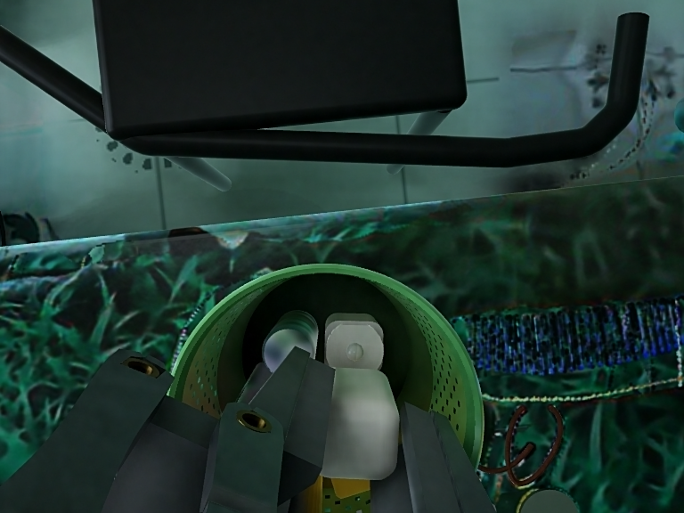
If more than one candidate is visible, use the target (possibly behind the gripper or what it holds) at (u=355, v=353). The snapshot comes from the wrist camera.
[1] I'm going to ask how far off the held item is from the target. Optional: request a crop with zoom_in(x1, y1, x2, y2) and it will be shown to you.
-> zoom_in(280, 330, 410, 460)
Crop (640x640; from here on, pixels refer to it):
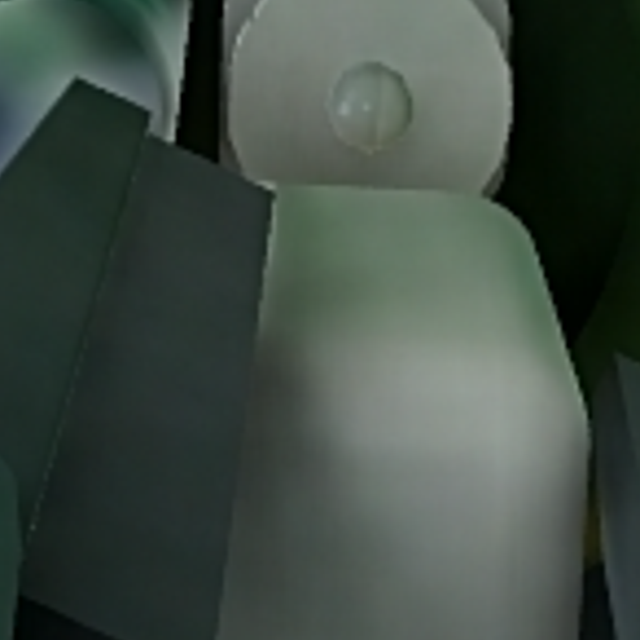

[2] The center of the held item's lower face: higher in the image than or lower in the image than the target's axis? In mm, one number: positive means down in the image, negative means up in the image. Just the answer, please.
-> 9

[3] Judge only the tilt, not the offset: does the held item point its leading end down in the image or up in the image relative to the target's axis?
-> Up

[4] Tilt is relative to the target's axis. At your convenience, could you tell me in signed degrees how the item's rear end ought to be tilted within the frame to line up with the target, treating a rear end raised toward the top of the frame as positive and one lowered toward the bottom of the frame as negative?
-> +2°

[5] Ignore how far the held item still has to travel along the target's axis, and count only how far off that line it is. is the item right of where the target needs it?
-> no

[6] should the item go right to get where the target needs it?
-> yes
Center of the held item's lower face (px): (355, 352)
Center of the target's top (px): (373, 114)
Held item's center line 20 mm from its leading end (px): (362, 457)
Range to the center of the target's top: 21.3 cm
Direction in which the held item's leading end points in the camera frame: [0.00, -0.04, 1.00]

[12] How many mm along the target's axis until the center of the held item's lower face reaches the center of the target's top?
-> Hard to tell when looking along the axis: roughly 25 to 47 mm. A look from the side would settle it.
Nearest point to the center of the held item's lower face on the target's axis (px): (395, 199)
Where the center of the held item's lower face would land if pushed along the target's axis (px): (338, 244)
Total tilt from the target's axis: 2 degrees
